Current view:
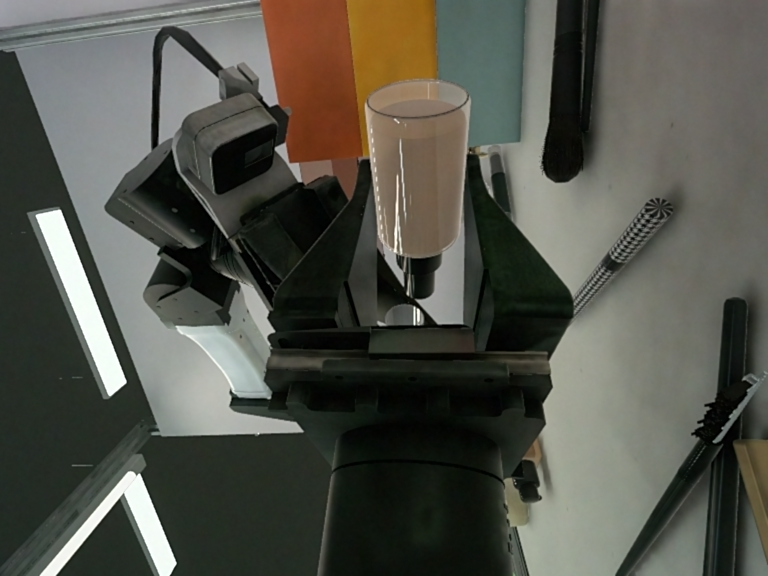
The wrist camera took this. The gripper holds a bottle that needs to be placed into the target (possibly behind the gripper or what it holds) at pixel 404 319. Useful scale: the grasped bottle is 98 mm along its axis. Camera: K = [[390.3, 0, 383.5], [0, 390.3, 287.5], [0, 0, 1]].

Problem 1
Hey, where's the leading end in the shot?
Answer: [419, 289]
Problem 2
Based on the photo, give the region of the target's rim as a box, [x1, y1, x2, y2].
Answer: [385, 305, 422, 333]
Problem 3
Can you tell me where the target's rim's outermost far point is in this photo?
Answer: [404, 304]
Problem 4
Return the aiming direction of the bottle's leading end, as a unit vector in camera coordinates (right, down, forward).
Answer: [0.07, 0.70, 0.71]
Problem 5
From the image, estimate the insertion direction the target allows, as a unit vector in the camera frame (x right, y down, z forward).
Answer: [0.06, 0.69, 0.72]
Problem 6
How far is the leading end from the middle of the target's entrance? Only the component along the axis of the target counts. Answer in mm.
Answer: 25.5 mm
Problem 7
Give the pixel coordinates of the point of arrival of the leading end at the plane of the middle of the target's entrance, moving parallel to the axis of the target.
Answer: [419, 319]
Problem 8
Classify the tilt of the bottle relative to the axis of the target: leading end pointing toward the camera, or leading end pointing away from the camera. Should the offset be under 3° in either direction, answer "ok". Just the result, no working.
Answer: ok
